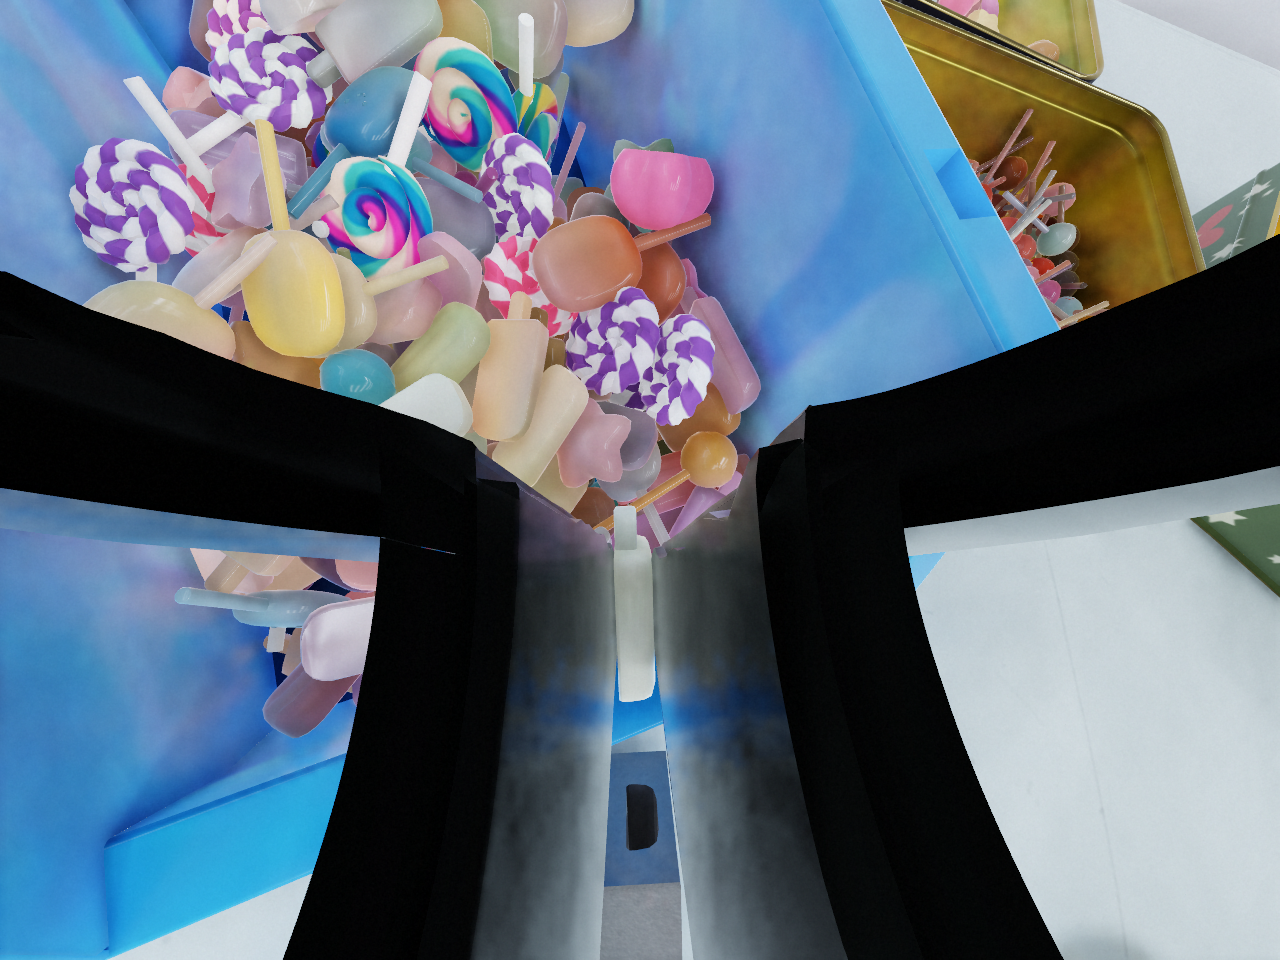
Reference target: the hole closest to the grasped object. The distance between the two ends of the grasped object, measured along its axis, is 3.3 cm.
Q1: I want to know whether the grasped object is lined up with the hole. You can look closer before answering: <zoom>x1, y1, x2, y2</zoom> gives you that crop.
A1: <zoom>350, 320, 990, 960</zoom>
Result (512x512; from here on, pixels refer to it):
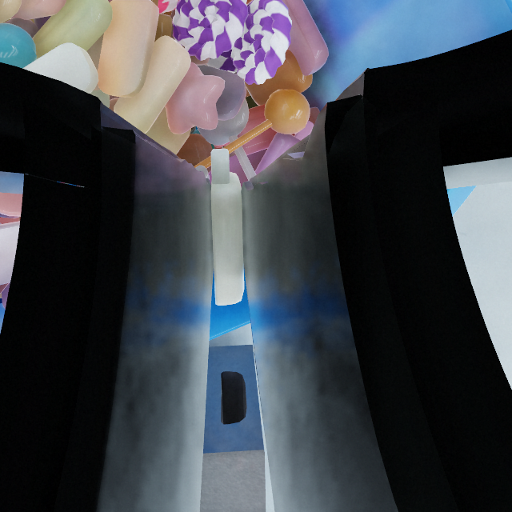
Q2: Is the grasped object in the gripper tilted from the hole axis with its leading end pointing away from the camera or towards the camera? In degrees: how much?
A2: 2 deg away
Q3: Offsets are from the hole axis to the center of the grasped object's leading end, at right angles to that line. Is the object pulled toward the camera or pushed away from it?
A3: pulled
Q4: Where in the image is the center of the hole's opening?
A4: (233, 395)
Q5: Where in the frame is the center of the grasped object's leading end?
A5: (228, 292)
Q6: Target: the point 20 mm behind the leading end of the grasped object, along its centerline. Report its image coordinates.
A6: (226, 208)
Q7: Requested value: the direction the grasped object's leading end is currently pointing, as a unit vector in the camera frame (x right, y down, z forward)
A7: [0.02, 0.97, 0.24]
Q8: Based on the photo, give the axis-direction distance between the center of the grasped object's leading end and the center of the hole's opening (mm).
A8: 37.8
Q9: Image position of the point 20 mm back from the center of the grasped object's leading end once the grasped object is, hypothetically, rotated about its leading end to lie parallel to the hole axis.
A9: (225, 207)
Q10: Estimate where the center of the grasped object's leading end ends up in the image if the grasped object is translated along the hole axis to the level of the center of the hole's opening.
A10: (234, 432)
